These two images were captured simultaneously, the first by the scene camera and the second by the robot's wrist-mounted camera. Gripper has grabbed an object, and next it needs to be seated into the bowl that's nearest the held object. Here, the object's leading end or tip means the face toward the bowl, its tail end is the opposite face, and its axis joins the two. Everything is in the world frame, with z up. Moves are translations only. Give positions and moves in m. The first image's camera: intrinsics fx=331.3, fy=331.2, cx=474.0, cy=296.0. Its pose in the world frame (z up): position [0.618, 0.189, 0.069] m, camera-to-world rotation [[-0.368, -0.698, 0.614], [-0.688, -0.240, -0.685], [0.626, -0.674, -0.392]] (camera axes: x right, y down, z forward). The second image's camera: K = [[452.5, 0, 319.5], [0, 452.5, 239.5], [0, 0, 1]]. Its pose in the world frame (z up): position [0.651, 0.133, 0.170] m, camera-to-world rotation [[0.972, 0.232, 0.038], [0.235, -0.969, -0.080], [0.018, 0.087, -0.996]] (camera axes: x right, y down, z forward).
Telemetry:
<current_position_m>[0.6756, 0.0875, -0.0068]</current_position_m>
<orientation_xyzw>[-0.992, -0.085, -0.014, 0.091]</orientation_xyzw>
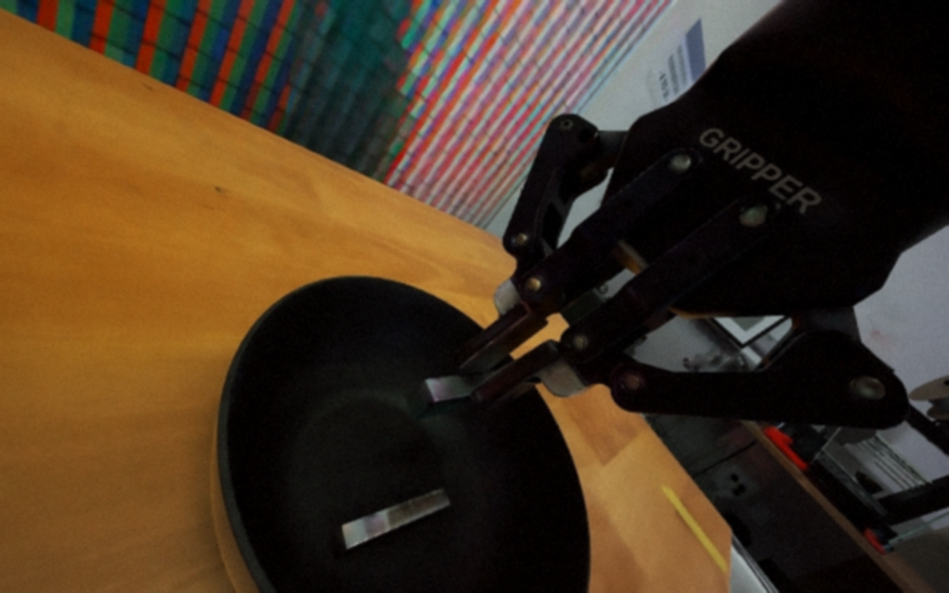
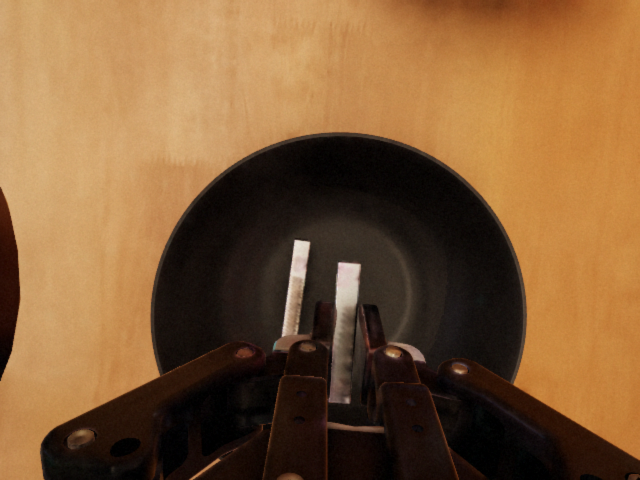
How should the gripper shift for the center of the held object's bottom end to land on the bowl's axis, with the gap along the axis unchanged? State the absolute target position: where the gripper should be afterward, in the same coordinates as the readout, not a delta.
[0.6753, 0.0860, -0.0068]
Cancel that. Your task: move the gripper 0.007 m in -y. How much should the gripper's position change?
[0.0000, -0.0070, 0.0000]
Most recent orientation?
[-0.992, -0.085, -0.014, 0.091]
